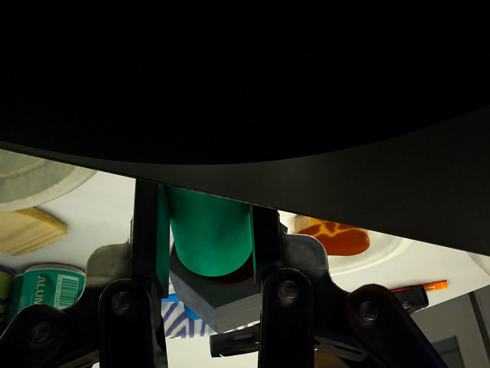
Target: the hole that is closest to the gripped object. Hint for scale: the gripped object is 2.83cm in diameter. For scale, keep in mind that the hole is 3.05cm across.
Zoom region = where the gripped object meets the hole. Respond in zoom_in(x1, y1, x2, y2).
zoom_in(130, 160, 300, 330)
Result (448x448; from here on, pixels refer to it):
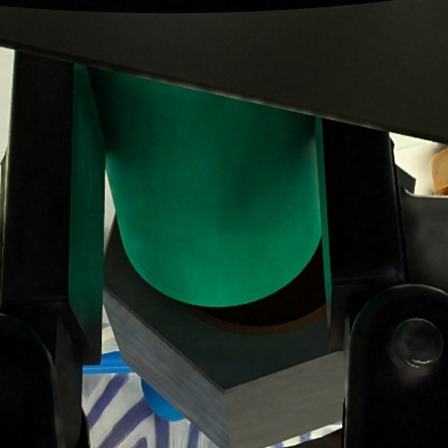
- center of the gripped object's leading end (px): (222, 218)
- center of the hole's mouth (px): (259, 227)
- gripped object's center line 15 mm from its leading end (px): (215, 155)
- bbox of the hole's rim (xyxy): [158, 137, 361, 325]
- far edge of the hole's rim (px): (253, 137)
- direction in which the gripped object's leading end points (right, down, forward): [0.02, 0.64, 0.76]
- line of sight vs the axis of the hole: 22.9 degrees
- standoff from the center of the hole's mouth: 12.3 mm
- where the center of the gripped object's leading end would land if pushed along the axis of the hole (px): (225, 251)
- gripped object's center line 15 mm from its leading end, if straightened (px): (218, 172)

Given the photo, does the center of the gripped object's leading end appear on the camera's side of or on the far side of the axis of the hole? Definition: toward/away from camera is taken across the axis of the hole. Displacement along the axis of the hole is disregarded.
camera's side

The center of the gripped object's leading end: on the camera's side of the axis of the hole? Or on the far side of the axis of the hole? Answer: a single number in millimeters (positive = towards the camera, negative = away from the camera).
3.5

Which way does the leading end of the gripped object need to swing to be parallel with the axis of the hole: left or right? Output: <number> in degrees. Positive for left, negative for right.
1.1

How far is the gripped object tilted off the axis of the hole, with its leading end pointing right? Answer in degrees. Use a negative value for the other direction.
1.1

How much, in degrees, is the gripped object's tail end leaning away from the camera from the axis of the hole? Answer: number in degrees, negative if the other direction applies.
9.9
